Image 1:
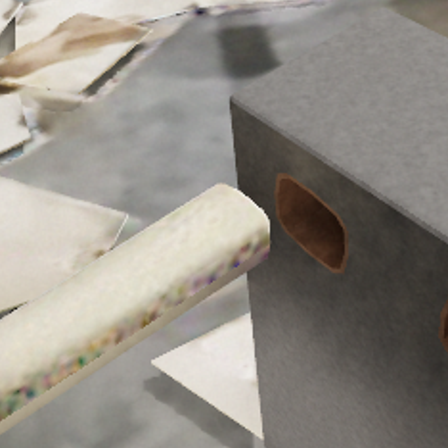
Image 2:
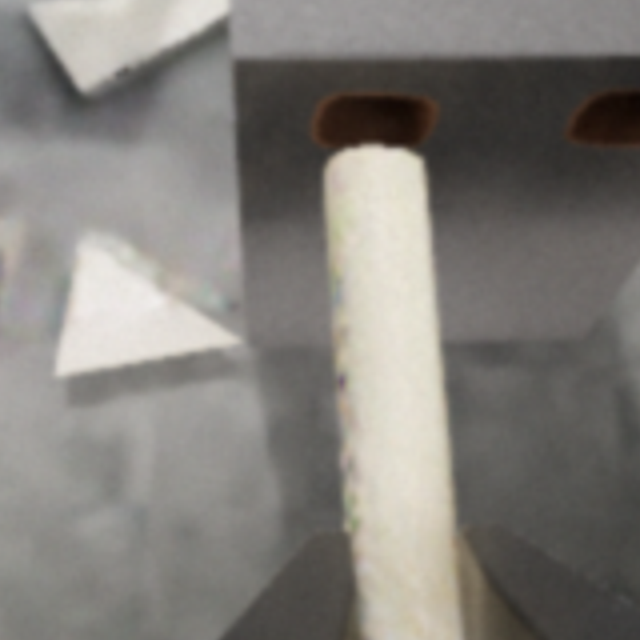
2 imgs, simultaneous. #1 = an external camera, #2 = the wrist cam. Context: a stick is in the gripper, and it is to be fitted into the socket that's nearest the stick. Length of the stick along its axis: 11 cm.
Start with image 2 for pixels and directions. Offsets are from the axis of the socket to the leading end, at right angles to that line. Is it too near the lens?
Yes
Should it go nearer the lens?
No
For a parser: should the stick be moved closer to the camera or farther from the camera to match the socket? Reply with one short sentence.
It should be moved farther from the camera.
